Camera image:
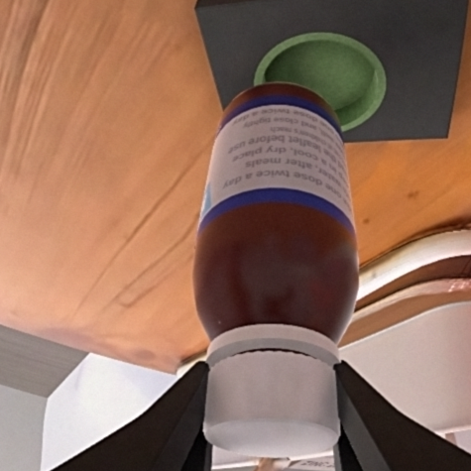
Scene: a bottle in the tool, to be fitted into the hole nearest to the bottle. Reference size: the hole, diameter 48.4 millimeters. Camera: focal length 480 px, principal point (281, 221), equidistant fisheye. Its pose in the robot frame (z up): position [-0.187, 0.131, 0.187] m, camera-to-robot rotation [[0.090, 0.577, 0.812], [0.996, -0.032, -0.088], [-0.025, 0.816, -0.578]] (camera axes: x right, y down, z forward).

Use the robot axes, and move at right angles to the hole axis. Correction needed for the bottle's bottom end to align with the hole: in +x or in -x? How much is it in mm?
4.9 mm +x
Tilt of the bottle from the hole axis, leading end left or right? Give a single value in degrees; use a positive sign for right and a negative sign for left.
-1
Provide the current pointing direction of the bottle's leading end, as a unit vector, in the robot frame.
[0.14, -0.02, -0.99]
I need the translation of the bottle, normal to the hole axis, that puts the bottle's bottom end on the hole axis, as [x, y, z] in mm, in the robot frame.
[4.9, 15.6, 0.0]
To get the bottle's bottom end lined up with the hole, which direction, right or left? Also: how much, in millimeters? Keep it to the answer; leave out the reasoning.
15.9 mm right
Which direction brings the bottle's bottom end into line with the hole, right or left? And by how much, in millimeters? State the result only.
15.9 mm right
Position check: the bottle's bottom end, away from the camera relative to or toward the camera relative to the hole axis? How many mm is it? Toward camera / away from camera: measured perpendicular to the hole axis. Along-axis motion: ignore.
4.0 mm toward
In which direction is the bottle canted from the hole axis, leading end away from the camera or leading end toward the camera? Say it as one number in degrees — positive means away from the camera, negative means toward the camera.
8
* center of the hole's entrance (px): (320, 87)
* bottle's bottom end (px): (279, 130)
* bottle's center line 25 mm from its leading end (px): (278, 174)
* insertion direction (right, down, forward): [0.02, -0.82, 0.58]
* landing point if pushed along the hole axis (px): (281, 80)
